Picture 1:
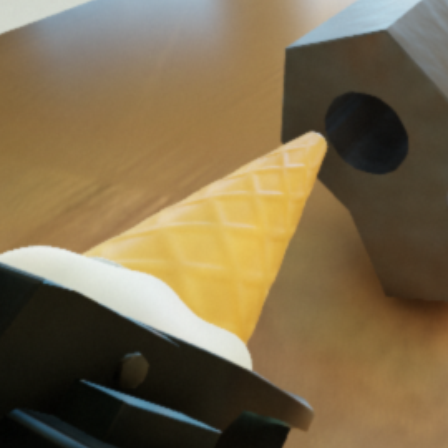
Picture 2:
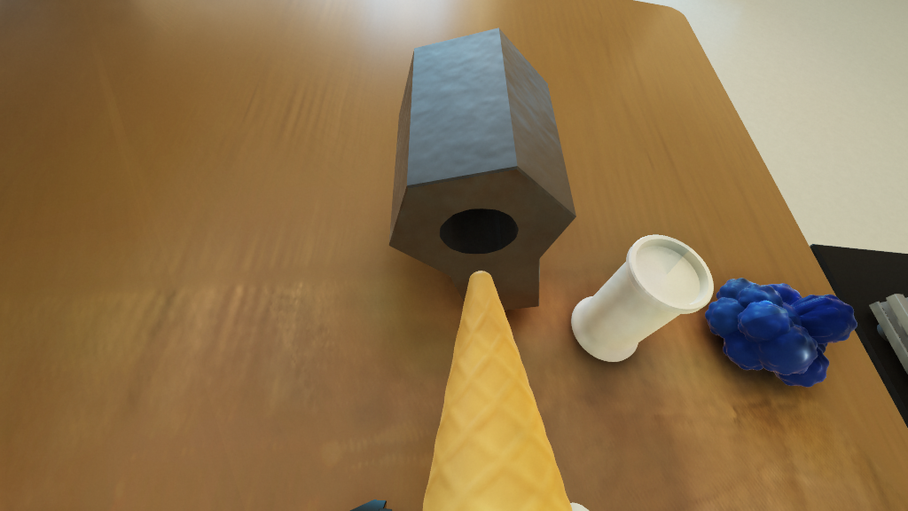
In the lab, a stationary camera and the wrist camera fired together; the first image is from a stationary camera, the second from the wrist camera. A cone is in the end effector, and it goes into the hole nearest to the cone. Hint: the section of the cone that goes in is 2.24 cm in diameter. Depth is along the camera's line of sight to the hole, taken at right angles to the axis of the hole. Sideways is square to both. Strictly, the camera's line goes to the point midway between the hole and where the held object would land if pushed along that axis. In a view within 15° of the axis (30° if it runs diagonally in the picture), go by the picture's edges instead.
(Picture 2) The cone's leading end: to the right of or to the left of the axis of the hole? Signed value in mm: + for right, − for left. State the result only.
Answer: -0.3
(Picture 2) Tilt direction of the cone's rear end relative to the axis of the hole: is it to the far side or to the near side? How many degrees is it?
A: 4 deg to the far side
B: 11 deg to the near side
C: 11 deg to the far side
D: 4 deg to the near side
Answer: A
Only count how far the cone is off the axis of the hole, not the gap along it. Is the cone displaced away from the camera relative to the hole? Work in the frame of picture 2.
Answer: No
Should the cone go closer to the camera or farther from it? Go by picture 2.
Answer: Farther
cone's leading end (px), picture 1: [319, 139]
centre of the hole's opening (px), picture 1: [365, 134]
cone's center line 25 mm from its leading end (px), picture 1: [254, 211]
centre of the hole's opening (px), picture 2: [478, 233]
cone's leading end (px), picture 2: [480, 272]
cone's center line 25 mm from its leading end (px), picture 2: [486, 371]
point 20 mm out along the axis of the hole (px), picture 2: [482, 293]
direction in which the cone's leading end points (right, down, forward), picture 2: [-0.03, -0.88, 0.48]
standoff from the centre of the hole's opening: 18.6 mm
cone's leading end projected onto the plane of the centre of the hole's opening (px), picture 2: [476, 214]
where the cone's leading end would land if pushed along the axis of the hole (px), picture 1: [357, 102]
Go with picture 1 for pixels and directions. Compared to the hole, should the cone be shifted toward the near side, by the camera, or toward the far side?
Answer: Toward the far side, 5.6 mm.
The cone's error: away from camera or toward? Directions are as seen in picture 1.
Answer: Toward the camera.
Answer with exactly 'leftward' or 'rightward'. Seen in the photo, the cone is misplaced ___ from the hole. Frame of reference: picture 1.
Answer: leftward
